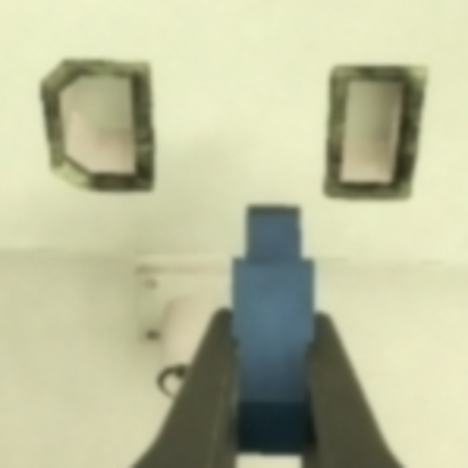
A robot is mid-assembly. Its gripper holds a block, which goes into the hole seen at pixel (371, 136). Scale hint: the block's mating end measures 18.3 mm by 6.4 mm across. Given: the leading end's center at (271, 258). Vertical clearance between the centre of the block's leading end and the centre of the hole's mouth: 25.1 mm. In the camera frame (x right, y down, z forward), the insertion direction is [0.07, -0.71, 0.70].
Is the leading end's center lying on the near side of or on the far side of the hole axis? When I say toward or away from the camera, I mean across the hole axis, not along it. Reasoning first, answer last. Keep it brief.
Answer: Leading end at (271, 258), hole at (371, 136)
Gap along the axis ≈ 25.1 mm
Pushed straight in, it lands at (276, 122)
Its miss has a component of 14.2 px to the near side
Scale that way ≈ 5.59 px/mm
Offset = 14.2 / 5.59 = 2.5 mm
=> near side
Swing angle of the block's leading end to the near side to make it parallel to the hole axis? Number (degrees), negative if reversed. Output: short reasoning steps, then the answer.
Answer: If it were straight, the block would be seen about 47° from end-on
It's seen about 46° from end-on
Its back end leans 47 - 46 = 1° to the near side, so its leading end points to the far side
=> 1
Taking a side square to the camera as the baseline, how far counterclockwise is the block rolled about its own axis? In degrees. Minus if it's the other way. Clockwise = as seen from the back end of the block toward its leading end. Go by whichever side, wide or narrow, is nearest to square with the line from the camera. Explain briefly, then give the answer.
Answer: Across its leading end, its midline runs from (245, 258) to (298, 259)
Square to the camera, that would run from (245, 258) to (298, 258)
So it's rolled about 1° clockwise
=> -1
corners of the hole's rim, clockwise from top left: (347, 79), (406, 81), (393, 189), (339, 187)
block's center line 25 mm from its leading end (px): (270, 422)
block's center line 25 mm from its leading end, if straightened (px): (266, 423)
